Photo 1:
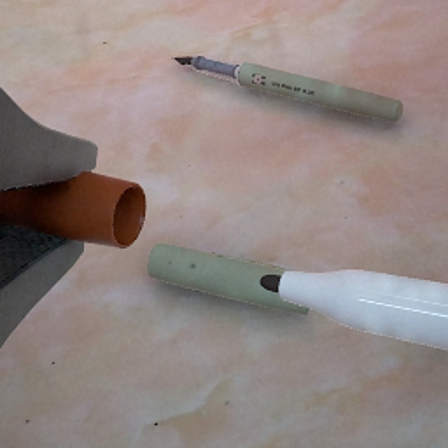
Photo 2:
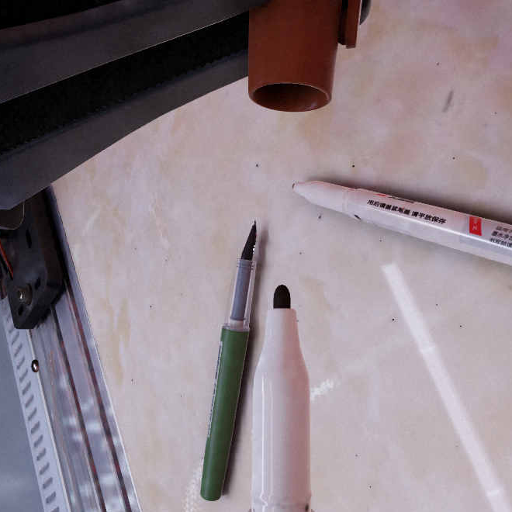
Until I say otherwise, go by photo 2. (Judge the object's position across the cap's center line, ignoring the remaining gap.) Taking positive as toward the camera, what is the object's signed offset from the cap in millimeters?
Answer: -5.3 mm
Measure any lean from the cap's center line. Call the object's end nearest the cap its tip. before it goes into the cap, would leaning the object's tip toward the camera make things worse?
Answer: no
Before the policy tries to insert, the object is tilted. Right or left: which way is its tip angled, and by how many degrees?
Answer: Left, 3 degrees
